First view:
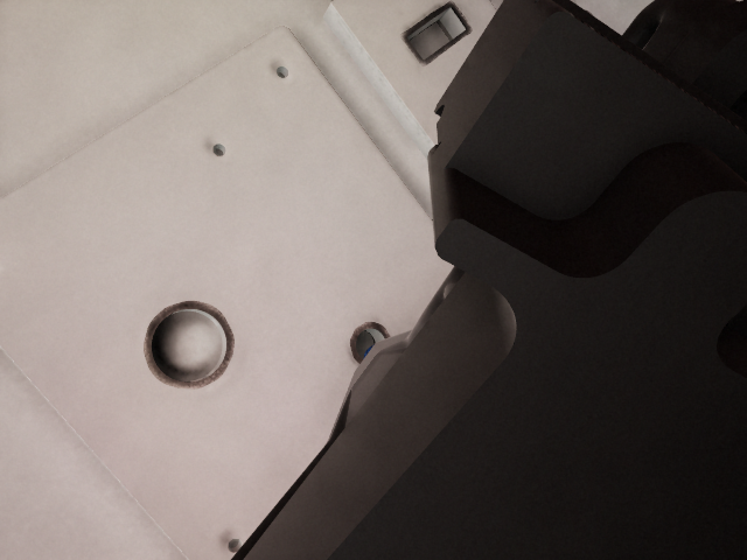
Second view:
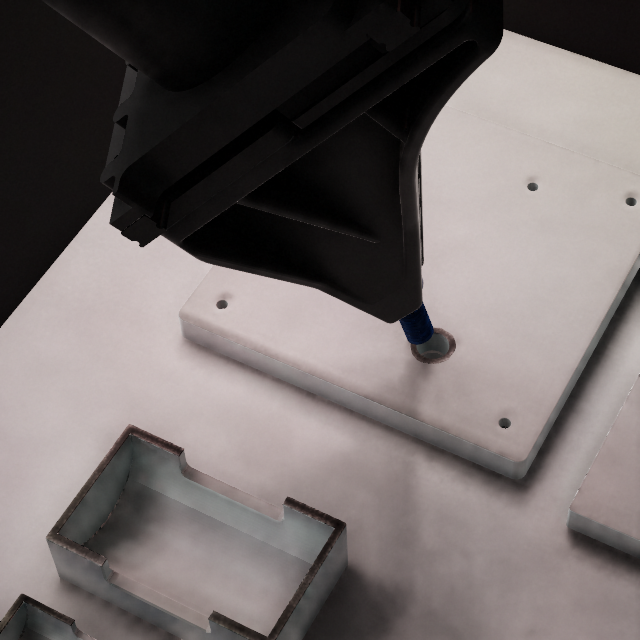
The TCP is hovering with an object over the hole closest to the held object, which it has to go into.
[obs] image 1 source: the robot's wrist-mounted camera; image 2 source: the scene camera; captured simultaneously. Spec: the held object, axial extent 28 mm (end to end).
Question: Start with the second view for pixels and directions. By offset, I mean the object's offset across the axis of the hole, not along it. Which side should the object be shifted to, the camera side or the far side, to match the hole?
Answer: The far side, 1 mm.

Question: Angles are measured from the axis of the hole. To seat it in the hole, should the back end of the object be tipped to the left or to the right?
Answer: right

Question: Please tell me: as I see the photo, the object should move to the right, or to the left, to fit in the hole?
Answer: To the right
